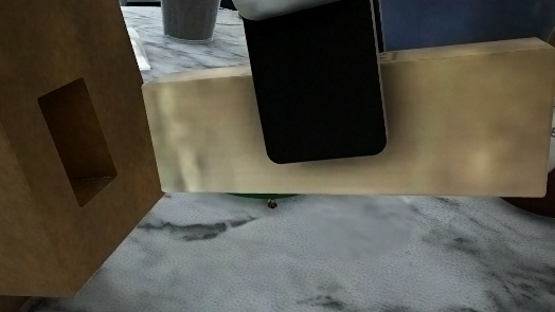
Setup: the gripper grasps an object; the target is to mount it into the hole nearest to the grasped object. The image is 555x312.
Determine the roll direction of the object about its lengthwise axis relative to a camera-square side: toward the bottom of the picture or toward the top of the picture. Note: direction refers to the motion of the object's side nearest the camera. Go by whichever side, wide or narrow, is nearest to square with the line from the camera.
Down
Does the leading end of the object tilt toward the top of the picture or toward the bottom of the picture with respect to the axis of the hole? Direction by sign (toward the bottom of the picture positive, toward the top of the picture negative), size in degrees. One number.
-4
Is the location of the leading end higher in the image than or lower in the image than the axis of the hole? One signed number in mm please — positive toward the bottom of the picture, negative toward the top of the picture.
0.3
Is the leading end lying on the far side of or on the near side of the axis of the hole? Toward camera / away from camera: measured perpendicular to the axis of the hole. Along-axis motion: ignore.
Near side
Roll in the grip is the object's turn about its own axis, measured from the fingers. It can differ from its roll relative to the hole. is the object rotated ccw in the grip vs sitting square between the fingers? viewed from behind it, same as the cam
yes
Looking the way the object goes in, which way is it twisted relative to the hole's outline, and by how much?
Clockwise, 4°
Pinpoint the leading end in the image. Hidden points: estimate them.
[165, 131]
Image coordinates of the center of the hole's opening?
[81, 141]
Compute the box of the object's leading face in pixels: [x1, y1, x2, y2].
[139, 72, 187, 193]
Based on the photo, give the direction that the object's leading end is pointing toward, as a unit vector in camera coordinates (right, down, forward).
[-0.92, 0.01, 0.39]
